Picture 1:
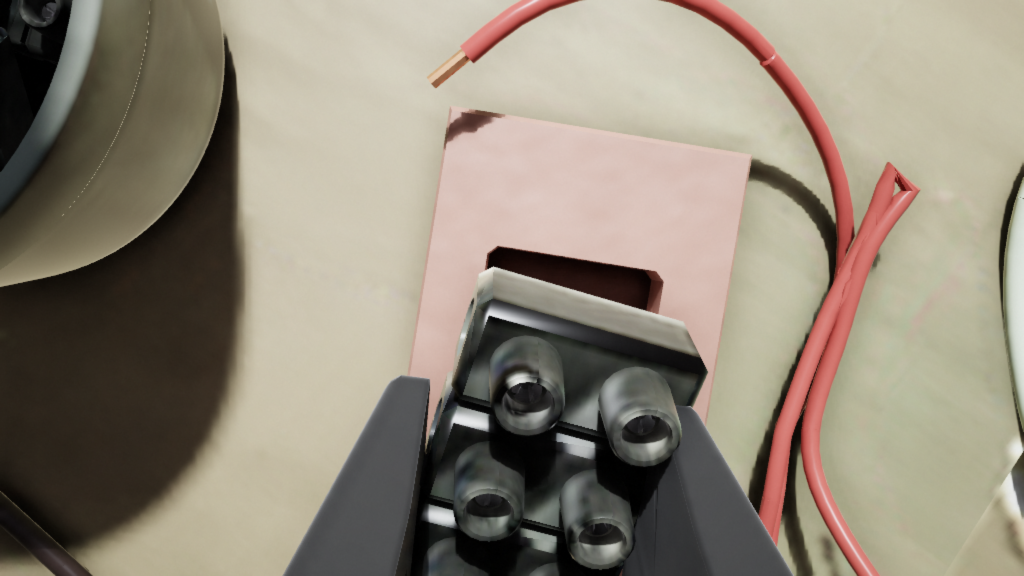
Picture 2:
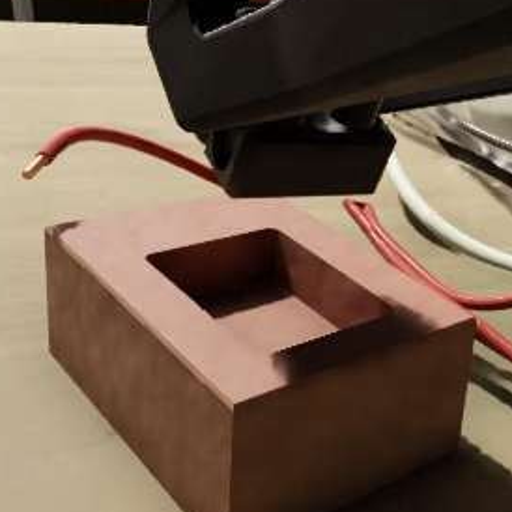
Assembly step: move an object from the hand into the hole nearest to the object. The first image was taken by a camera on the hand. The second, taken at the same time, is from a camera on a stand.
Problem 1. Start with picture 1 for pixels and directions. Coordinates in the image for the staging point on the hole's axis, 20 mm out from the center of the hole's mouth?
(565, 412)

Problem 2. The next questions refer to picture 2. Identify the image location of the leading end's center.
(261, 128)

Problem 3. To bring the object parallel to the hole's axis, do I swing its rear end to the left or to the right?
Left

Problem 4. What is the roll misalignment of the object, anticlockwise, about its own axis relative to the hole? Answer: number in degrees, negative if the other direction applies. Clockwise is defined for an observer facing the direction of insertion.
-8.0

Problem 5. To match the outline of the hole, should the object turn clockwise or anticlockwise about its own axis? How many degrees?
Anticlockwise, 8.0°

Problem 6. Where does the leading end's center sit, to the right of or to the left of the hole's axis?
Left

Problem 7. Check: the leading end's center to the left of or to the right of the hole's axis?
Left

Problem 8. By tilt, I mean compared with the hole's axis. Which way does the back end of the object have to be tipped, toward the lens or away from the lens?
Away from the lens

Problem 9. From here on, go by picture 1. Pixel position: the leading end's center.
(537, 428)

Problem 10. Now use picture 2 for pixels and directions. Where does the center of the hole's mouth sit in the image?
(267, 282)

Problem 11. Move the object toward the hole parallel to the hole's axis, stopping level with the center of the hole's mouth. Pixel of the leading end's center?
(253, 290)

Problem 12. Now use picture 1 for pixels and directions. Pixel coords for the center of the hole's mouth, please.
(556, 385)

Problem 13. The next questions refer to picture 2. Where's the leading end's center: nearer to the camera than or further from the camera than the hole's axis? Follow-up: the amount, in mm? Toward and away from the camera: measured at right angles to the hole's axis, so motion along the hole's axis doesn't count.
Nearer, 3 mm

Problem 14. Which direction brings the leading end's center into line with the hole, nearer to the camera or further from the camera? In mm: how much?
Further, 3 mm

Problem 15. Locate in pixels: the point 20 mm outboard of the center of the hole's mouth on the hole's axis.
(274, 155)

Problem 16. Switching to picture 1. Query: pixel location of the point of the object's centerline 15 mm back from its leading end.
(544, 518)

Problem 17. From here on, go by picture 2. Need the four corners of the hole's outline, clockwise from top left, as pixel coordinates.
(140, 255), (274, 226), (399, 310), (258, 357)

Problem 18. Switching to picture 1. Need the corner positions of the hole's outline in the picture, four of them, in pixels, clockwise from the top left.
(488, 244), (665, 272), (622, 525), (448, 496)

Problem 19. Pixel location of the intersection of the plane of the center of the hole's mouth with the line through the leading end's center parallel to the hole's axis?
(532, 390)

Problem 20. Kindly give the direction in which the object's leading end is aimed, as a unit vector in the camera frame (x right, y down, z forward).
[-0.01, -0.36, 0.93]
